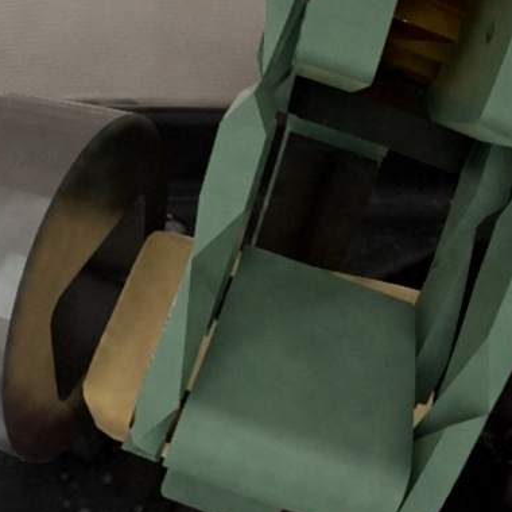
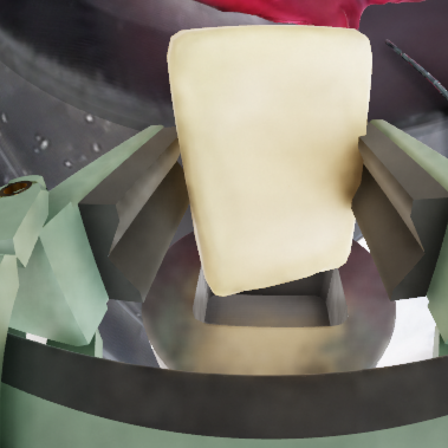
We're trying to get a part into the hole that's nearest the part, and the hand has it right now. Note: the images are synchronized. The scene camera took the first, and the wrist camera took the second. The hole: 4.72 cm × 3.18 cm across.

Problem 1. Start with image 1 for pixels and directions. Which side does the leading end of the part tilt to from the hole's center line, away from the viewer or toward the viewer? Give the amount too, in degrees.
toward, 2°

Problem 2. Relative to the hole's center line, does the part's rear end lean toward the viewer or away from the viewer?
away

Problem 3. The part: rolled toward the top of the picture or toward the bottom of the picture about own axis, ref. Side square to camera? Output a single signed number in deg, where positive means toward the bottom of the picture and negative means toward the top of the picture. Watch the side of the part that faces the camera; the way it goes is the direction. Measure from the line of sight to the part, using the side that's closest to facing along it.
-24

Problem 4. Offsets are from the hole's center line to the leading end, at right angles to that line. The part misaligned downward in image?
Yes

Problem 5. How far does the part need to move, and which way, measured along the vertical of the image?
6.8 mm toward the top

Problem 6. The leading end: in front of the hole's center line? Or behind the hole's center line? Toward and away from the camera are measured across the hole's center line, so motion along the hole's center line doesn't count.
behind

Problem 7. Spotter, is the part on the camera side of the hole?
No

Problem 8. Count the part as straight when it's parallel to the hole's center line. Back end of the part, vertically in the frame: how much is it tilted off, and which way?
2°, up

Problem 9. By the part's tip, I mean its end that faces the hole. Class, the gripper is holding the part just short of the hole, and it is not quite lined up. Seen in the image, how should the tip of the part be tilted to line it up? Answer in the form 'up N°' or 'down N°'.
up 2°

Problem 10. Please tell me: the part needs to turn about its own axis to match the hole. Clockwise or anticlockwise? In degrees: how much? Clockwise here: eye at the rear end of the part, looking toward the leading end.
clockwise, 17°

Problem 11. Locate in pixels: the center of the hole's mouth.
(104, 294)

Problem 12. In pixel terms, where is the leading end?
(119, 330)

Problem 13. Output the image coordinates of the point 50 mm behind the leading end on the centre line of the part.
(324, 389)

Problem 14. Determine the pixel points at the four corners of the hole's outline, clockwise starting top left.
(146, 185), (142, 284), (58, 411), (48, 310)

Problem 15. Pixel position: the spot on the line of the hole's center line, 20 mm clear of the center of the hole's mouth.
(186, 321)

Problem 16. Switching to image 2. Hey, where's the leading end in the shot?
(271, 257)

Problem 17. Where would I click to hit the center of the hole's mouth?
(270, 287)

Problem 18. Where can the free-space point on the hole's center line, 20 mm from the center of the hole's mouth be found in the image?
(273, 240)

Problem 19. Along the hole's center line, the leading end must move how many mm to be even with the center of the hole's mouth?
3.9 mm

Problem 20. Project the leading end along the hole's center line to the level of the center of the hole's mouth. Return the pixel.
(270, 265)

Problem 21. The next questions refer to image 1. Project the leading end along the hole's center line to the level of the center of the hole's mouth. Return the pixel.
(104, 325)

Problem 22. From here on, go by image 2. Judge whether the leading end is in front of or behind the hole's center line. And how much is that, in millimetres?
behind, 9.9 mm

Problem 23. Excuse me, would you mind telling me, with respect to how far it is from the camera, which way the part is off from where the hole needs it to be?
Too far from the camera
